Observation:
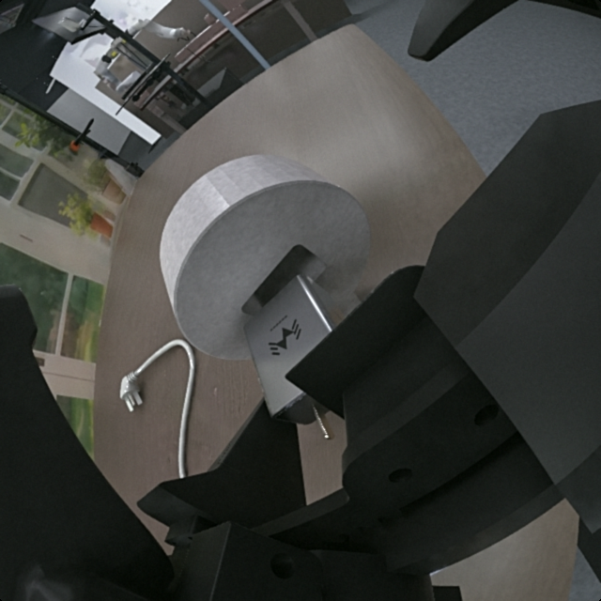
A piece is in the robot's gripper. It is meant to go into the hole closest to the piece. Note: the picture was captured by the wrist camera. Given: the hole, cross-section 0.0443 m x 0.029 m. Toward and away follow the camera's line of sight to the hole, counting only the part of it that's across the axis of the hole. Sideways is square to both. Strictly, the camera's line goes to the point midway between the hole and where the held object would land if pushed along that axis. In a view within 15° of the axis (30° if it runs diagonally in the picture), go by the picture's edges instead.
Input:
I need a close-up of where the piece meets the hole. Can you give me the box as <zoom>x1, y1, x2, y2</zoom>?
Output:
<zoom>150, 160, 480, 490</zoom>
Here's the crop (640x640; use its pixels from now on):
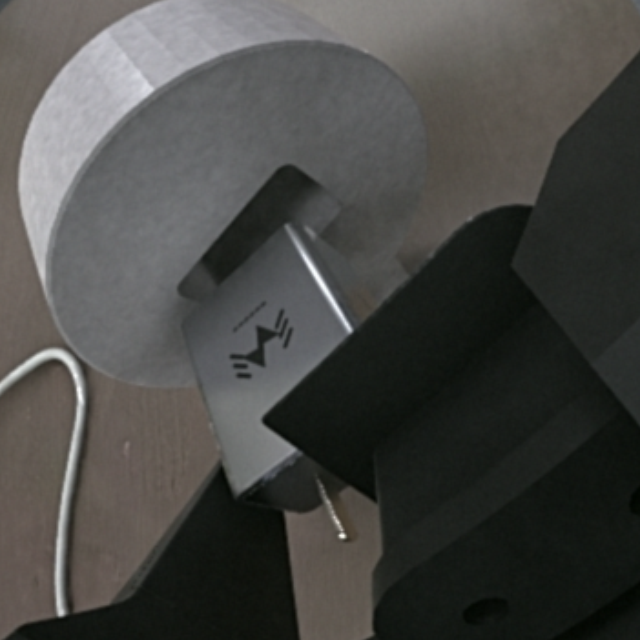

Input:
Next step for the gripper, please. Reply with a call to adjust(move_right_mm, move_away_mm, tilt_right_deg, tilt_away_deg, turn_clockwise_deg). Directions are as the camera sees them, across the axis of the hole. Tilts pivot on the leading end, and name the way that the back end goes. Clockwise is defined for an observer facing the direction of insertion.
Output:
adjust(6.7, -6.6, 7, 9, -3)

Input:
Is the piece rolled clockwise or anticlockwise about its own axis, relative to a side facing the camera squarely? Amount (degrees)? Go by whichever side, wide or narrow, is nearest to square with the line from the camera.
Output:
24 degrees anticlockwise

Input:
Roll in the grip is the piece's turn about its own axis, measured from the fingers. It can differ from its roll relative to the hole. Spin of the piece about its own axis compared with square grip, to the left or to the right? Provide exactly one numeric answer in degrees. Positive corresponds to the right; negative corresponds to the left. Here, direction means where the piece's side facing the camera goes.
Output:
+6
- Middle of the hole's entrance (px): (262, 246)
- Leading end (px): (265, 294)
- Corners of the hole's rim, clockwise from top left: (286, 158), (346, 204), (242, 317), (170, 292)
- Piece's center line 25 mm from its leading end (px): (298, 364)
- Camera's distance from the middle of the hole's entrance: 14.8 cm
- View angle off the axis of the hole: 50 degrees
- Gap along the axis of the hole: 8.3 mm
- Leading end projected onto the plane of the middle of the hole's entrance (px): (250, 274)
